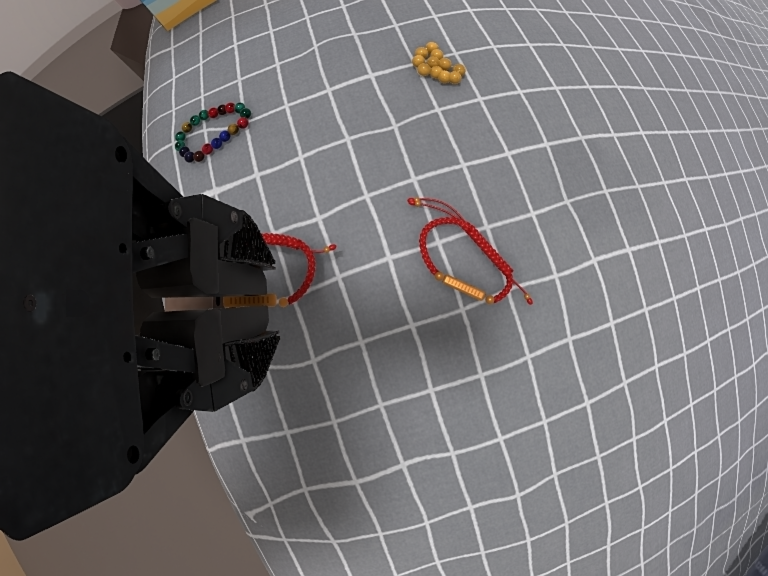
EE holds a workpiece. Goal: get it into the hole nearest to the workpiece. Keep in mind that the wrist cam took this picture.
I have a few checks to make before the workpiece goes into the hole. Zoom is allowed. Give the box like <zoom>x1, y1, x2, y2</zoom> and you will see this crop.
<zoom>200, 240, 300, 340</zoom>
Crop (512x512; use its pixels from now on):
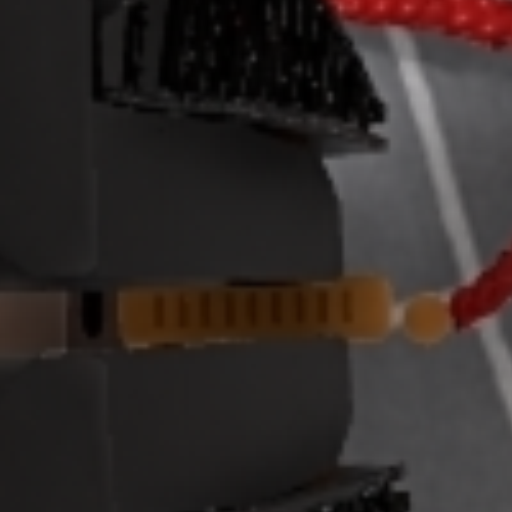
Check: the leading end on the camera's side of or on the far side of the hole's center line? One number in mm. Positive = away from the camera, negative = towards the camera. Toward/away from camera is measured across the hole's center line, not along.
-1.9
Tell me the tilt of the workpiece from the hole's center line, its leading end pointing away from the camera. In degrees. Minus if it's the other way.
-19.0
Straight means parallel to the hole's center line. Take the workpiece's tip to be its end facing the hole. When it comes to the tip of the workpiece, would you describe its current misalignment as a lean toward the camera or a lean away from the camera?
Toward
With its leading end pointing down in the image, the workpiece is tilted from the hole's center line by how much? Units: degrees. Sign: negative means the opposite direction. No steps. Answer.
+0.7
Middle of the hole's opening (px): (92, 300)
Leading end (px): (120, 314)
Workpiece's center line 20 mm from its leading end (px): (297, 309)
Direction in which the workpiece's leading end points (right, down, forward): [-0.95, 0.02, -0.30]
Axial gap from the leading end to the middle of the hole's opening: 4.4 mm
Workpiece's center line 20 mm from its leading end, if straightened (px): (285, 312)
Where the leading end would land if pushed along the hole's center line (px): (85, 314)
